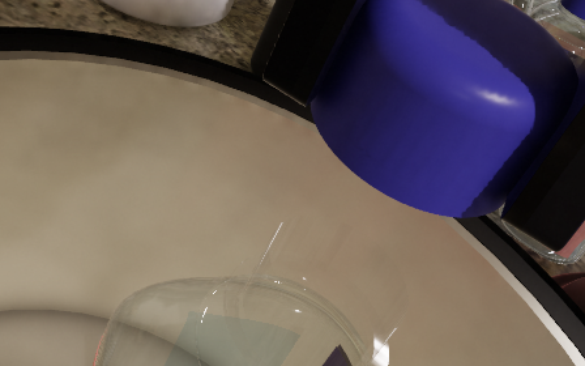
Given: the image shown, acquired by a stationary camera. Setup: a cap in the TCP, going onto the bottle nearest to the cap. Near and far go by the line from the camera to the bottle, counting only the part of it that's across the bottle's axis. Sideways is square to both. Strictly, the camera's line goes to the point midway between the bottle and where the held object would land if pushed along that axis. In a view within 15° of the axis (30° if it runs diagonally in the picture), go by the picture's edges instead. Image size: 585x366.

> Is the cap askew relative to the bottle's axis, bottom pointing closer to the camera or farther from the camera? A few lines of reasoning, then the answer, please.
Bottom at (409, 135)
20 mm back along its center line: (479, 26)
If it were straight, that would be at (480, 21)
The difference has a component of 4.1 px closer to the camera
At about 2.59 px/mm, that's 4.1 / 2.59 = 1.6 mm
Its rear end leans asin(1.6 / 20) = 5° that way, so its bottom points farther from the camera
Final answer: Farther

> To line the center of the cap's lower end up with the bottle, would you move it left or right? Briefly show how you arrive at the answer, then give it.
Bottom at (409, 135), bottle at (338, 270)
Gap along the axis ≈ 30.3 mm
Pushed straight on, it lands at (326, 267)
Its miss has a component of 12.5 px left
Scale that way ≈ 6.13 px/mm
Offset = 12.5 / 6.13 = 2.0 mm
Final answer: Right

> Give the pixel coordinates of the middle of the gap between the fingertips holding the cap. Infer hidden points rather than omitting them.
(412, 134)

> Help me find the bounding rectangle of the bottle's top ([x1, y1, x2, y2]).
[269, 215, 408, 335]

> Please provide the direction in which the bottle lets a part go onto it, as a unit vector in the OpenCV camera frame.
[-0.29, 0.78, 0.55]

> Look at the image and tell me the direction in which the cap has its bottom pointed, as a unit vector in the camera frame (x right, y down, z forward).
[-0.26, 0.75, 0.61]

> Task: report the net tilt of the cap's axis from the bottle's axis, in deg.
5
